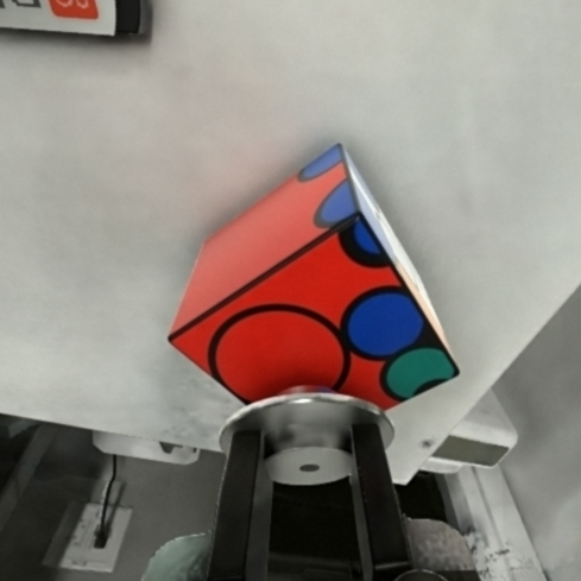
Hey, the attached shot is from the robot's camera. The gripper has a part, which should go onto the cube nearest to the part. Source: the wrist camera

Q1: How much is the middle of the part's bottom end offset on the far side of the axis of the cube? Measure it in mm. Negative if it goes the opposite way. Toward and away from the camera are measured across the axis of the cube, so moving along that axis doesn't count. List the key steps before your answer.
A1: Leading end at (307, 404), cube at (324, 360)
Gap along the axis ≈ 5.2 mm
Pushed straight on, it lands at (306, 390)
Its miss has a component of 29.9 px away from the camera
Scale that way ≈ 2.72 px/mm
Offset = 29.9 / 2.72 = 11.0 mm
So: +11.0

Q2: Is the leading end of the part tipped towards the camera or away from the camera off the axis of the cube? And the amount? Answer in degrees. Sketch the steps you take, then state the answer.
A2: If it were straight, the part would be seen about 46° from end-on
It's seen about 60° from end-on
Its tail end leans 60 - 46 = 14° away from the camera, so its leading end points towards the camera
So: towards, 14°
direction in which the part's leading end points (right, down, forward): [-0.08, -0.83, 0.56]
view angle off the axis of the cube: 40°
